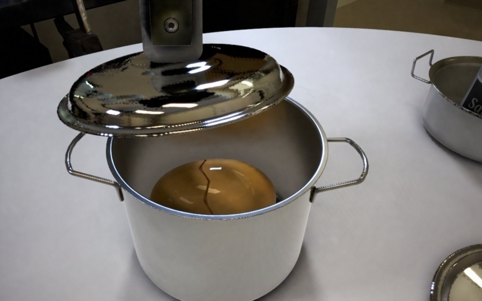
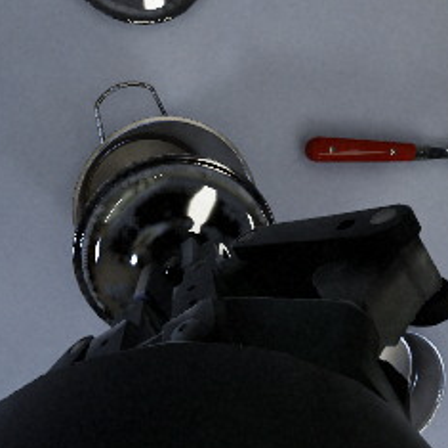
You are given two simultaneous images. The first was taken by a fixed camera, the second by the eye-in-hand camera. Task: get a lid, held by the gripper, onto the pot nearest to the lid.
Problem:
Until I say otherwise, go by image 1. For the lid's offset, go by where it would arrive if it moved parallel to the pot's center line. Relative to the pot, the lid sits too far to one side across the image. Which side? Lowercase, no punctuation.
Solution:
left
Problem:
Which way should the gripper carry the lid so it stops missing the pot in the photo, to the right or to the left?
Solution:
It should carry it to the right.
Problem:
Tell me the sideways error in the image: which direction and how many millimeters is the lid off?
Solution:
Left, 15.9 mm
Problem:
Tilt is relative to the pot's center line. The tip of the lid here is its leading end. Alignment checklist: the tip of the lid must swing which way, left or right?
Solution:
left
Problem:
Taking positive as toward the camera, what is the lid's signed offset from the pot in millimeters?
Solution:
-9.2 mm
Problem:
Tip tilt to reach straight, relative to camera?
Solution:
13° away from the camera.
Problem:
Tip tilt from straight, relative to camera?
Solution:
13° toward the camera.
